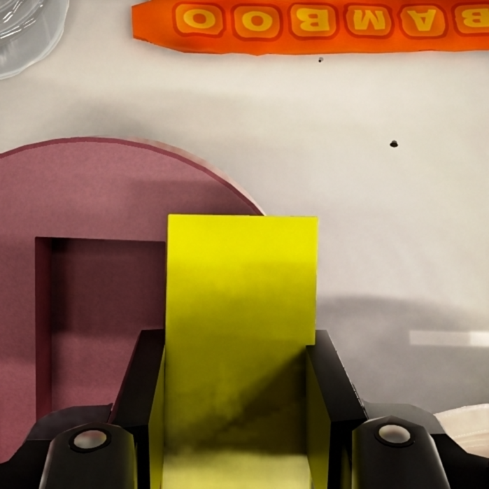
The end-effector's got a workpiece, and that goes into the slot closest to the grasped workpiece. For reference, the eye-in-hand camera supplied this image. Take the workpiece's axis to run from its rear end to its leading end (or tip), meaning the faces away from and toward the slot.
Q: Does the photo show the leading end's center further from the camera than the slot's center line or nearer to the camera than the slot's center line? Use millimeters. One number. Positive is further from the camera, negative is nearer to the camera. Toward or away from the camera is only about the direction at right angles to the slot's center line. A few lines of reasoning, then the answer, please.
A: Leading end at [237, 345], slot at [98, 360]
Gap along the axis ≈ 16.9 mm
Pushed straight in, it lands at [233, 320]
Its miss has a component of 61.1 px nearer to the camera
Scale that way ≈ 3.83 px/mm
Offset = 61.1 / 3.83 = 16.0 mm
=> -16.0
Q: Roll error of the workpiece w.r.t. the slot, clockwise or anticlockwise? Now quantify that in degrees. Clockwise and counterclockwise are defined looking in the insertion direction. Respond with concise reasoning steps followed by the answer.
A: Across its leading end, its midline runs from [168, 345] to [305, 346]
Matched to the slot, that would run from [168, 343] to [304, 347]
So it's rolled about 2° anticlockwise
=> 2° anticlockwise
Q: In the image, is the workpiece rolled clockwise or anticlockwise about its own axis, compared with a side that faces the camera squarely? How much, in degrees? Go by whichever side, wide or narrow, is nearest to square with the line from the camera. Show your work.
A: Across its leading end, its midline runs from [168, 345] to [305, 346]
Square to the camera, that would run from [169, 351] to [305, 339]
So it's rolled about 6° clockwise
=> 6° clockwise
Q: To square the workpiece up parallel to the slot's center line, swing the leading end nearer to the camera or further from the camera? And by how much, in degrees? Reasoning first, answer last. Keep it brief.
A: Leading end at [237, 345]
20 mm back along its center line: [242, 403]
If it were straight, that would be at [243, 386]
The difference has a component of 18.8 px further from the camera
At about 5.03 px/mm, that's 18.8 / 5.03 = 3.7 mm
Its rear end leans asin(3.7 / 20) = 11° that way, so its leading end points nearer to the camera
=> 11° further
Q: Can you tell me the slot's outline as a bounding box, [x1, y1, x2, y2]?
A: [33, 235, 165, 473]
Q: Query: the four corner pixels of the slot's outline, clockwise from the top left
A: [33, 235], [165, 241], [157, 473], [36, 472]
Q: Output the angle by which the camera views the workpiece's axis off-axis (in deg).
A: 33
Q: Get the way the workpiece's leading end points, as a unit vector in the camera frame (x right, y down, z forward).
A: [-0.06, -0.38, 0.92]
